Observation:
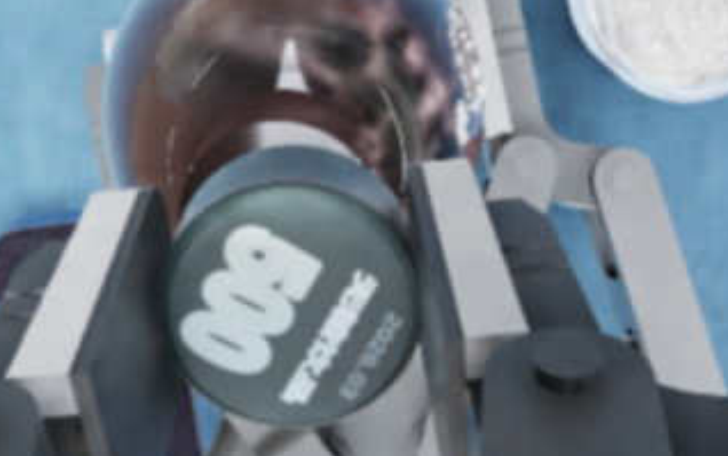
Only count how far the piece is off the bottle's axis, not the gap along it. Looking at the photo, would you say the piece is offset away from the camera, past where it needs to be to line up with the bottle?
Yes

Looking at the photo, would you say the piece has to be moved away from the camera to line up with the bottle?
No

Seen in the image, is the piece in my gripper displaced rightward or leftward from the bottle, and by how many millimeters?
Rightward, 3 mm

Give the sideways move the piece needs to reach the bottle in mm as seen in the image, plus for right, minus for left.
-3 mm

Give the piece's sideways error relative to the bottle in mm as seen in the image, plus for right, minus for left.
+3 mm
